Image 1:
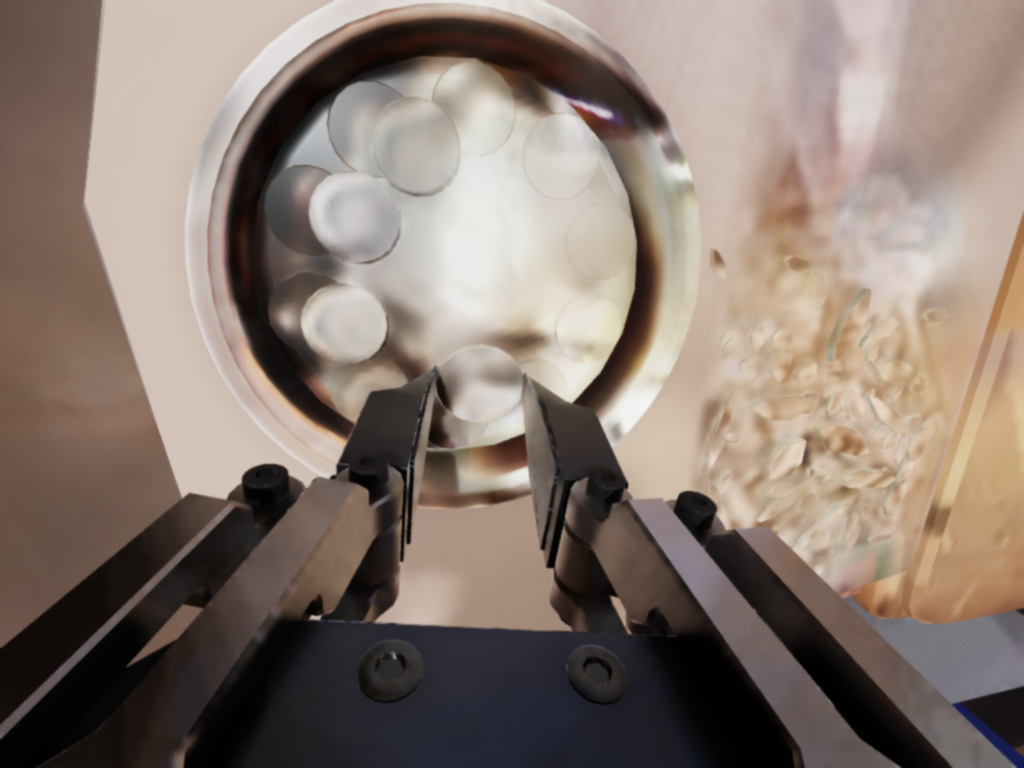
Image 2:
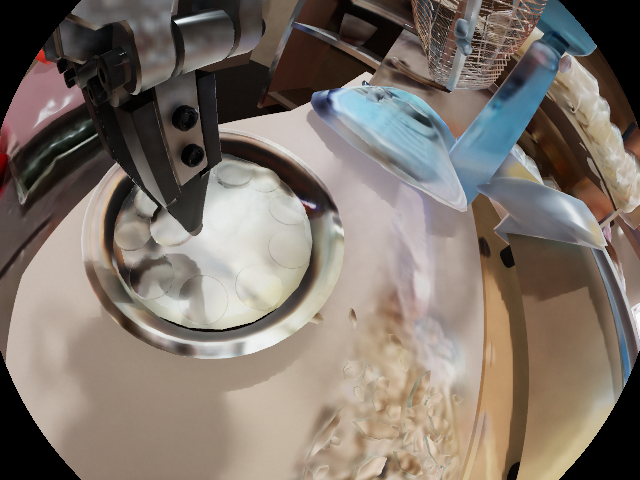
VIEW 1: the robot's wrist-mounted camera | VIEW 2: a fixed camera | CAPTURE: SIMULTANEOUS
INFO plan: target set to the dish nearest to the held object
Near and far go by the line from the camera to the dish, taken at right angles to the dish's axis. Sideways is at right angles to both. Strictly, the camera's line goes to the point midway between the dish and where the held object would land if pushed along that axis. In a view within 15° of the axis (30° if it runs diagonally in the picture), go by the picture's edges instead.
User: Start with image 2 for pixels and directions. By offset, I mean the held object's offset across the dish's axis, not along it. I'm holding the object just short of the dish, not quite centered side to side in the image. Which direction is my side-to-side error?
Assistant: Leftward.

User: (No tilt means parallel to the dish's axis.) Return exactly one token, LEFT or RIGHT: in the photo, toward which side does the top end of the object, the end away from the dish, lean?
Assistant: LEFT

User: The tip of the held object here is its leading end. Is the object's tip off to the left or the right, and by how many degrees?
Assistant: The right, 17°

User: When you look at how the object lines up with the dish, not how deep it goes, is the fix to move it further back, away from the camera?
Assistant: Yes

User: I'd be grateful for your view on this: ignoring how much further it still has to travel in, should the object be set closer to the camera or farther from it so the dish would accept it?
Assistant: farther

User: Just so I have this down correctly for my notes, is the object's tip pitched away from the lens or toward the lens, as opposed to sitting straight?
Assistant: Away
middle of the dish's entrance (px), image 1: (473, 284)
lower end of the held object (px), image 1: (479, 383)
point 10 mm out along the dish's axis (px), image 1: (478, 288)
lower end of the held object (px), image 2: (176, 220)
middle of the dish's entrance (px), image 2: (214, 205)
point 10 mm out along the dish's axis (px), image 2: (215, 191)
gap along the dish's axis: 14 mm
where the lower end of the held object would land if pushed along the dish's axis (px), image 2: (179, 237)
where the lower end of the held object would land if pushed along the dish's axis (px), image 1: (472, 370)

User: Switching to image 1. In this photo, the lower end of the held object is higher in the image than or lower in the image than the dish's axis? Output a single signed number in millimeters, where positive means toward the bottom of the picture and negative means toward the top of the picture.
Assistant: 26

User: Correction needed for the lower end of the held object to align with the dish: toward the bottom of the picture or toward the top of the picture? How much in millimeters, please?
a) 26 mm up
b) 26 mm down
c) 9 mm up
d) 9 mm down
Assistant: a
